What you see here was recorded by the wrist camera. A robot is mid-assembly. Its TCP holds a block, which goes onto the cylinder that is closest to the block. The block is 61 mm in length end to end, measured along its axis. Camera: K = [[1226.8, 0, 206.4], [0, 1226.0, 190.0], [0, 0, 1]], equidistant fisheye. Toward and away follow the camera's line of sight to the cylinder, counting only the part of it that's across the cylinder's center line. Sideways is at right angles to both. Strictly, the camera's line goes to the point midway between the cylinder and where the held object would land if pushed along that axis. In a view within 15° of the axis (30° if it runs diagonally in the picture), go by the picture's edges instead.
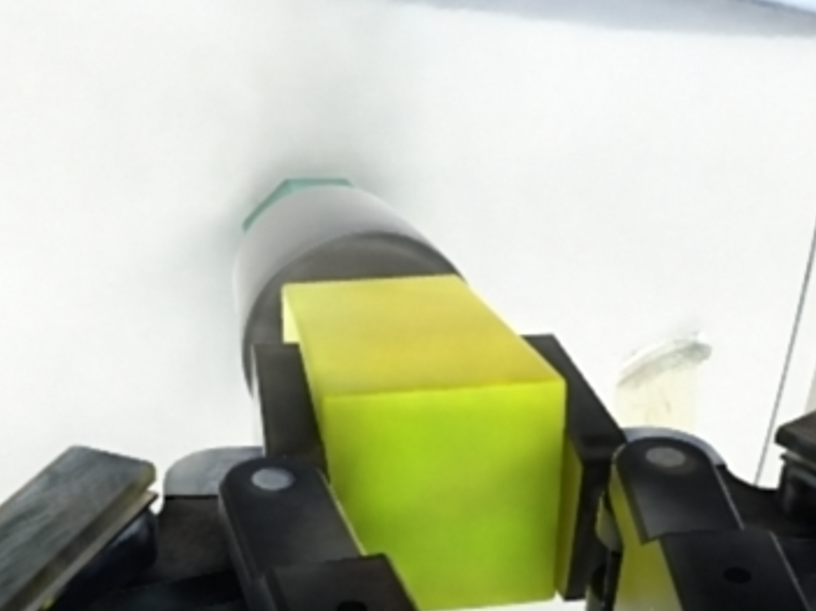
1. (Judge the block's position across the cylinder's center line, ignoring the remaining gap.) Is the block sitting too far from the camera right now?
No
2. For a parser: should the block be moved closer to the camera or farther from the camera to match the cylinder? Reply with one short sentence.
It should be moved farther from the camera.
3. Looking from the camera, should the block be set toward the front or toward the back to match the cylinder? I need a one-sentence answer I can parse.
It should be set toward the back.
